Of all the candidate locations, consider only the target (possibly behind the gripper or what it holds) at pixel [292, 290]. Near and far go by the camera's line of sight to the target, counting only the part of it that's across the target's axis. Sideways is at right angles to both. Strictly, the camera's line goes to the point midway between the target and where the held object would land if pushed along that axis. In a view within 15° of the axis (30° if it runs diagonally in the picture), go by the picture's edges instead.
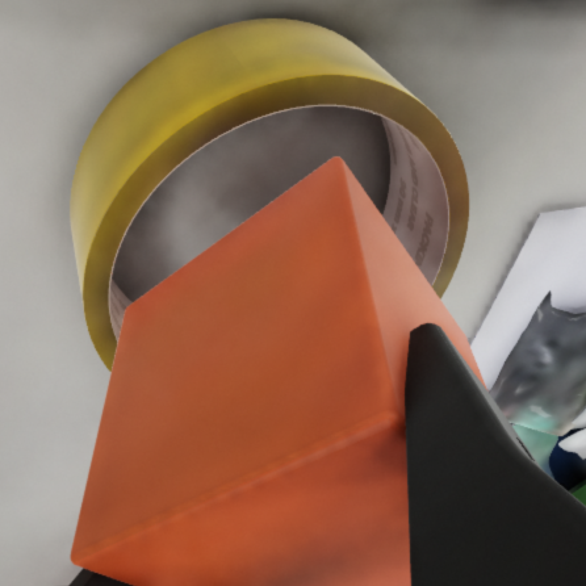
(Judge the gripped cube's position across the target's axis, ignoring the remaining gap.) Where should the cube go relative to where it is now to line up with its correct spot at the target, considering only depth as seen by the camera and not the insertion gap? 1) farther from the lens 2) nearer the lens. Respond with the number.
1

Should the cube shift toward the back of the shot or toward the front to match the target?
Toward the back

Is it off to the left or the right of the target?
left

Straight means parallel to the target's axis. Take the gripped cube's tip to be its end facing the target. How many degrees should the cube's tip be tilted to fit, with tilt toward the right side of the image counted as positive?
-14°

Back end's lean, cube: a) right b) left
b

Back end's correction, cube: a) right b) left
a
